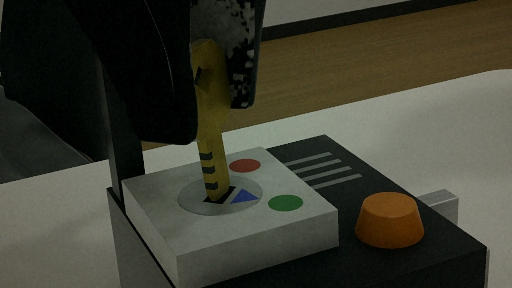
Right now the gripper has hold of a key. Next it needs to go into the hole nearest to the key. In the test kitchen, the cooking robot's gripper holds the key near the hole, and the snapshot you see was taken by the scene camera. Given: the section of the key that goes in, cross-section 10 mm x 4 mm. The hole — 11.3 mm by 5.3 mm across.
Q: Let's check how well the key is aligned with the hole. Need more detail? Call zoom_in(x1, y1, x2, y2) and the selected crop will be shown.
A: zoom_in(130, 90, 290, 250)
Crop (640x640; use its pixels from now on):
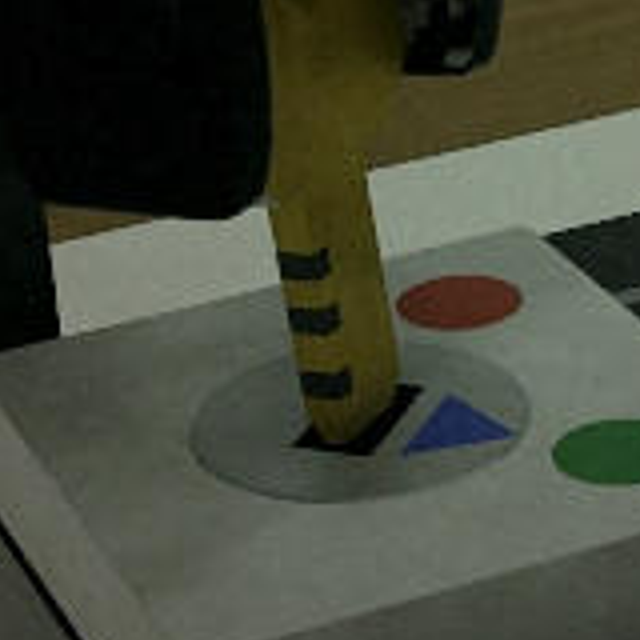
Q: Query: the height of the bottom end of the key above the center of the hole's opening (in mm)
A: 0.4
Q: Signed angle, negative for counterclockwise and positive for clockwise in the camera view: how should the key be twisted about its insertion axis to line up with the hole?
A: -8°
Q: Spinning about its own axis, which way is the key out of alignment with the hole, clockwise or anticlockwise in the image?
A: It's out clockwise.
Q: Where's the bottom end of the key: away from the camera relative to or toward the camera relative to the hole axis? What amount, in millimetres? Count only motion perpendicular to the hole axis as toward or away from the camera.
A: 2.2 mm toward
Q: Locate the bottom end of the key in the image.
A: (359, 424)
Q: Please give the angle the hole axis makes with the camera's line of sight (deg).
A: 63
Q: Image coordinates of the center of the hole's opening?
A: (359, 416)
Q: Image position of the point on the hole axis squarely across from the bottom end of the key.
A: (359, 412)
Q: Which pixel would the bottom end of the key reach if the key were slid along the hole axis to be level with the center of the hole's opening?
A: (360, 428)
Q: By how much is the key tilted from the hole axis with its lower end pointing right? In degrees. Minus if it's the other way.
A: 5
